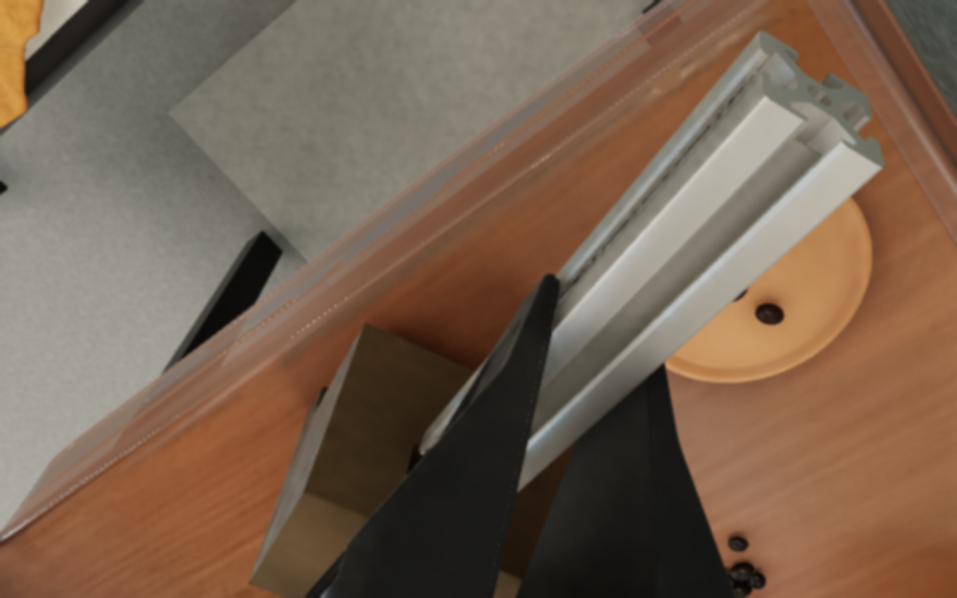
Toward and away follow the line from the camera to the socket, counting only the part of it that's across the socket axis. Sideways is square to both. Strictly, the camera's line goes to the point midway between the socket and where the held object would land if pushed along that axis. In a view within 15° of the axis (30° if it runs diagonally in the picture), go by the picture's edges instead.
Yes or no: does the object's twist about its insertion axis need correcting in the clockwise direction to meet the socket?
No

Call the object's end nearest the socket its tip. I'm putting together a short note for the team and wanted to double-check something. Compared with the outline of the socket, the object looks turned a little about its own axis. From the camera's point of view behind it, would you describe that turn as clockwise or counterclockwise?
Clockwise

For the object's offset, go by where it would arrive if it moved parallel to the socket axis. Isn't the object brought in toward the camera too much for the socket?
Yes

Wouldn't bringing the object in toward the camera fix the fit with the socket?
No

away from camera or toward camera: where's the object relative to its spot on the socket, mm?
toward camera, 3.0 mm

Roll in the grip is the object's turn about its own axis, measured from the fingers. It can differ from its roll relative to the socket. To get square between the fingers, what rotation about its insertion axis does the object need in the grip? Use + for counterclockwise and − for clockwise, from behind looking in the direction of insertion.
3°

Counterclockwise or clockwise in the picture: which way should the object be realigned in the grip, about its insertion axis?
counterclockwise

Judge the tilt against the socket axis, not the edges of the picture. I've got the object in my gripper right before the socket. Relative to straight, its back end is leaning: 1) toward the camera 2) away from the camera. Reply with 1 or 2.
1

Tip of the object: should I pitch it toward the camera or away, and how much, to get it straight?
Toward, 6°
